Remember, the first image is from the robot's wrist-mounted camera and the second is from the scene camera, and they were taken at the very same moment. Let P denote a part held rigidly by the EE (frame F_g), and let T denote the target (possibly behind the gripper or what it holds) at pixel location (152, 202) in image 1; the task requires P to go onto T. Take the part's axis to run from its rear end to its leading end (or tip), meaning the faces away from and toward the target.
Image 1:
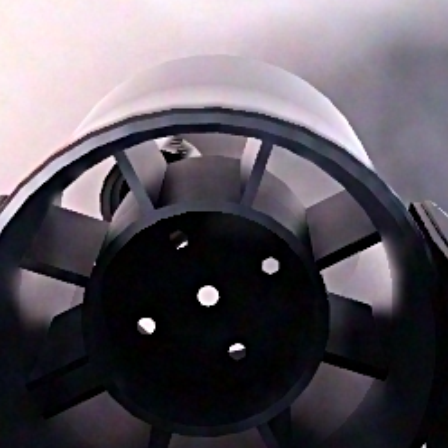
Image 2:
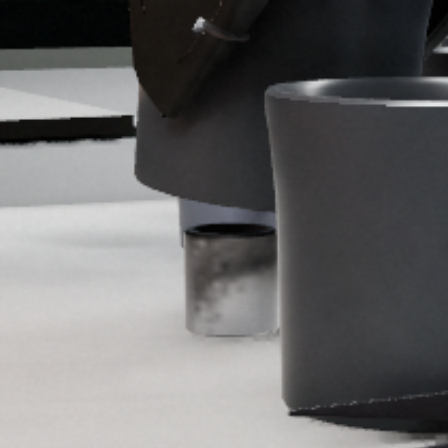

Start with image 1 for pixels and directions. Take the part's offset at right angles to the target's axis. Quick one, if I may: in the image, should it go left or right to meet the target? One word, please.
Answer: left
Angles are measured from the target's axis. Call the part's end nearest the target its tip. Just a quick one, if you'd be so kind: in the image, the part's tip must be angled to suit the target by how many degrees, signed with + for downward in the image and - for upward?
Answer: +7°
